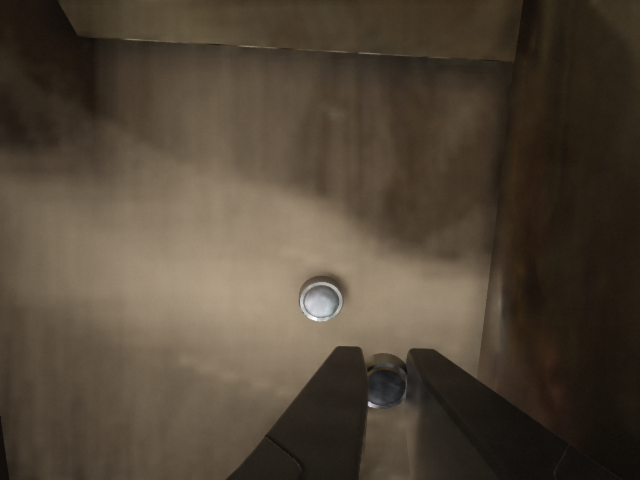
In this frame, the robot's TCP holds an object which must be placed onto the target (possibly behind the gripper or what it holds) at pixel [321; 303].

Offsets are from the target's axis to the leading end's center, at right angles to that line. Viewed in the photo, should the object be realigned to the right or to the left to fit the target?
Left
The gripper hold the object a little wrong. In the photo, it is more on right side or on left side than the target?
Right side
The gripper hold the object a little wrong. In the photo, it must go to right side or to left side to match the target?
Left side
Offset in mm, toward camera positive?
-3 mm
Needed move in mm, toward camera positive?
3 mm
